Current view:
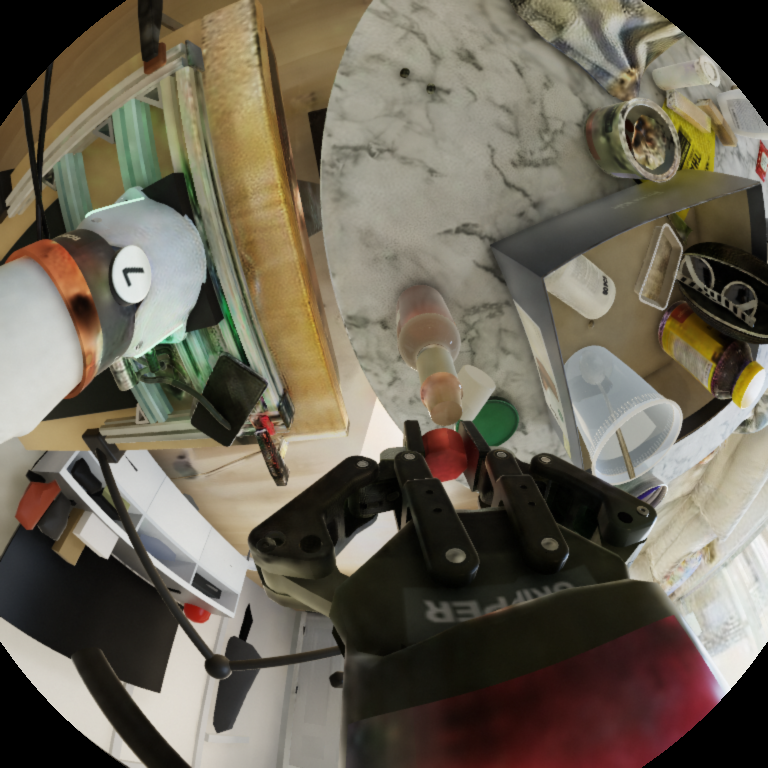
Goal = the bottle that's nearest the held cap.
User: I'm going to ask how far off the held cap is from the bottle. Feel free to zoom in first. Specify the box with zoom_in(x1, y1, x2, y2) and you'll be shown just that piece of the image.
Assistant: zoom_in(390, 380, 500, 490)
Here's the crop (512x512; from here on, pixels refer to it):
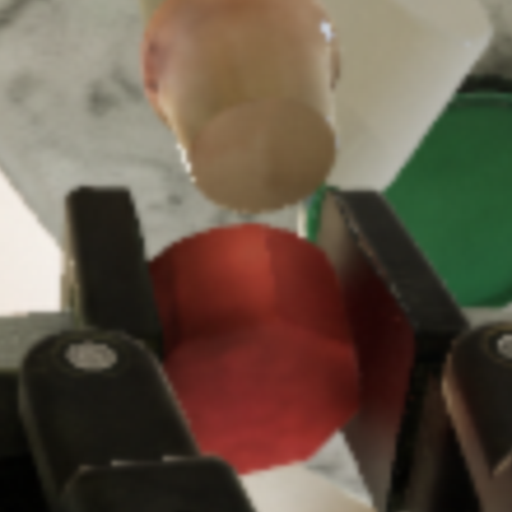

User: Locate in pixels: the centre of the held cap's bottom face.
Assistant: (232, 307)

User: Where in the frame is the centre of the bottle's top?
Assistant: (263, 157)

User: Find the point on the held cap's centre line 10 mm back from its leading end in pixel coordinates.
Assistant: (243, 372)

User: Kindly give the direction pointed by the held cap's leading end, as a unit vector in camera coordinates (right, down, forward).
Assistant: [0.01, -0.55, 0.84]

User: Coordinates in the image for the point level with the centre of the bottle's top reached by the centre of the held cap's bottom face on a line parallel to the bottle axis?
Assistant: (212, 188)

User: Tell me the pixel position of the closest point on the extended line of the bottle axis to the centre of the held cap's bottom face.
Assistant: (289, 275)

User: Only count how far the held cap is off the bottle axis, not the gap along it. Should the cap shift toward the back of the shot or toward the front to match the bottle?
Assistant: Toward the front

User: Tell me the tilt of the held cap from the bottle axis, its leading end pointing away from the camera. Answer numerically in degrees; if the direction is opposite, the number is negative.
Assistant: 0

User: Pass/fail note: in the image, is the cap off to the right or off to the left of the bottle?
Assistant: Off to the left

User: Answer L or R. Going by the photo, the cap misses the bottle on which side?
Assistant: L
